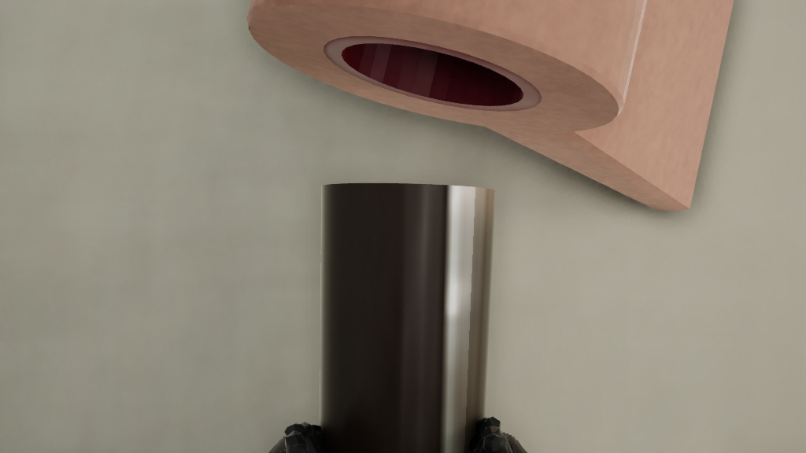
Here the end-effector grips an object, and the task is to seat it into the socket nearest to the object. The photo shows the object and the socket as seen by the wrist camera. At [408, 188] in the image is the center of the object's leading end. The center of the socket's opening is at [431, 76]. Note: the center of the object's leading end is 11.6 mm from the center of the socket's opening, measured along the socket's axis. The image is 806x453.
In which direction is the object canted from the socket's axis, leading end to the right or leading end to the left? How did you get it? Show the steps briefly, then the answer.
Leading end at [408, 188]
20 mm back along its center line: [403, 387]
If it were straight, that would be at [361, 384]
The difference has a component of 41.4 px to the right
At about 10.04 px/mm, that's 41.4 / 10.04 = 4.1 mm
Its back end leans asin(4.1 / 20) = 12° that way, so its leading end points to the left
So: Left
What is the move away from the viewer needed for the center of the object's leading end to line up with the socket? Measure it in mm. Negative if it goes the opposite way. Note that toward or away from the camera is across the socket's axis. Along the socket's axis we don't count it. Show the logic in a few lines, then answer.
Leading end at [408, 188], socket at [431, 76]
Gap along the axis ≈ 11.6 mm
Pushed straight in, it lands at [434, 78]
Its miss has a component of 0.9 px away from the viewer
Scale that way ≈ 2.43 px/mm
Offset = 0.9 / 2.43 = 0.4 mm
So: -0.4
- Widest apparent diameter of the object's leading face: 174 px
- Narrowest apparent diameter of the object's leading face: 10 px
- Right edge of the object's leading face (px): [495, 191]
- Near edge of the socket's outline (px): [437, 51]
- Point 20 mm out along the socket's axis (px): [386, 268]
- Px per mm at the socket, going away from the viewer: 2.4
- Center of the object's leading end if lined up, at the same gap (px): [405, 187]
